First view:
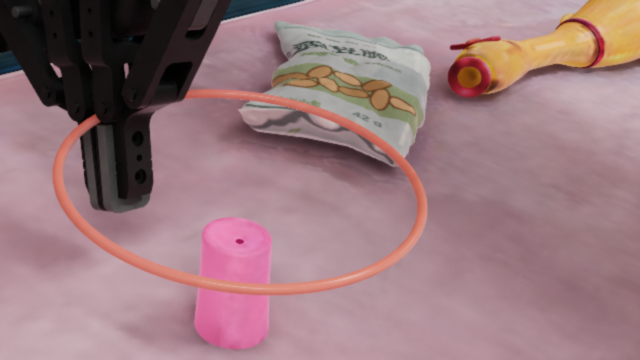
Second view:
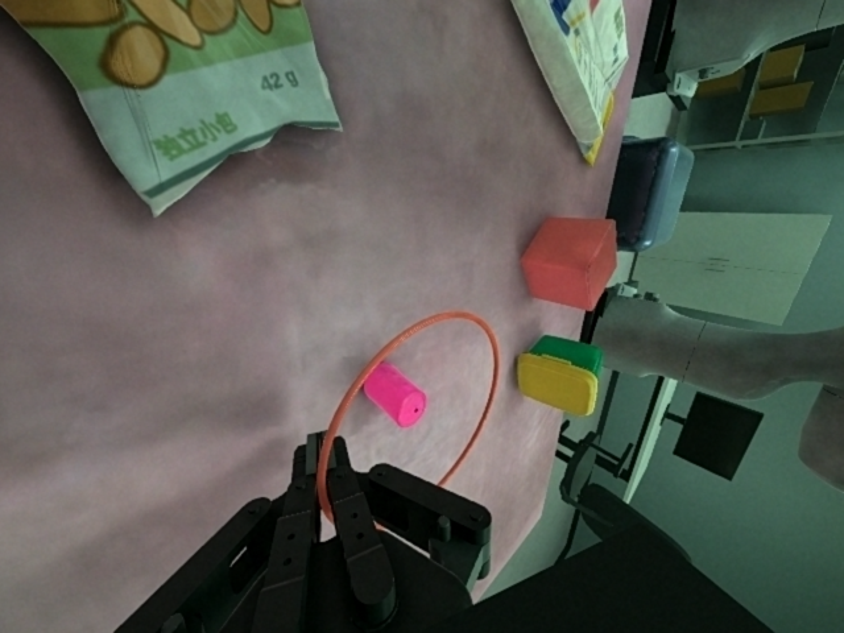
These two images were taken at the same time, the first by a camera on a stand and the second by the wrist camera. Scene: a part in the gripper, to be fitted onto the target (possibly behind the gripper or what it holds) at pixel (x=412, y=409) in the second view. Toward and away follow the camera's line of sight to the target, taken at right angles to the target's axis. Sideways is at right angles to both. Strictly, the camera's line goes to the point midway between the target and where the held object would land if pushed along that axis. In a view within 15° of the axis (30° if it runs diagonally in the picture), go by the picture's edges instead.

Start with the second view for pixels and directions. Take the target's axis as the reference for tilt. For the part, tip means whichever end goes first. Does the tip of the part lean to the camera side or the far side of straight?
It leans to the camera side, by 2.4°.
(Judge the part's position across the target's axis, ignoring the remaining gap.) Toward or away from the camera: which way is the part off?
Toward the camera
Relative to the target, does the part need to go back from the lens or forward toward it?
Back from the lens, 8 mm.
